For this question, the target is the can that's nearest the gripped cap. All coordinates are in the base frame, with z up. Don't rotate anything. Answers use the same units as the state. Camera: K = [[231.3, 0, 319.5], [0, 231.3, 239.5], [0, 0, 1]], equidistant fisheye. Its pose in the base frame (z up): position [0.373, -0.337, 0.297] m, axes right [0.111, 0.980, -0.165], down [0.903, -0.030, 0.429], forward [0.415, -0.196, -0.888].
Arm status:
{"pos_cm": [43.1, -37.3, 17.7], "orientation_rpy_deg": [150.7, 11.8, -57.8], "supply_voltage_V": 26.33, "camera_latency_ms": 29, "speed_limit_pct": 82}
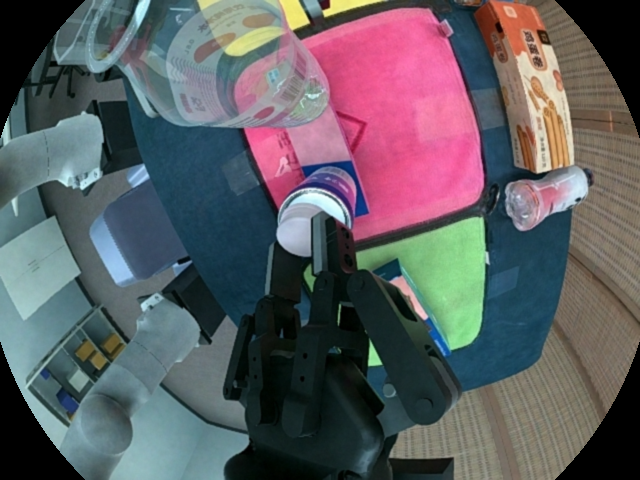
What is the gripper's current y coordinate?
-37.3 cm
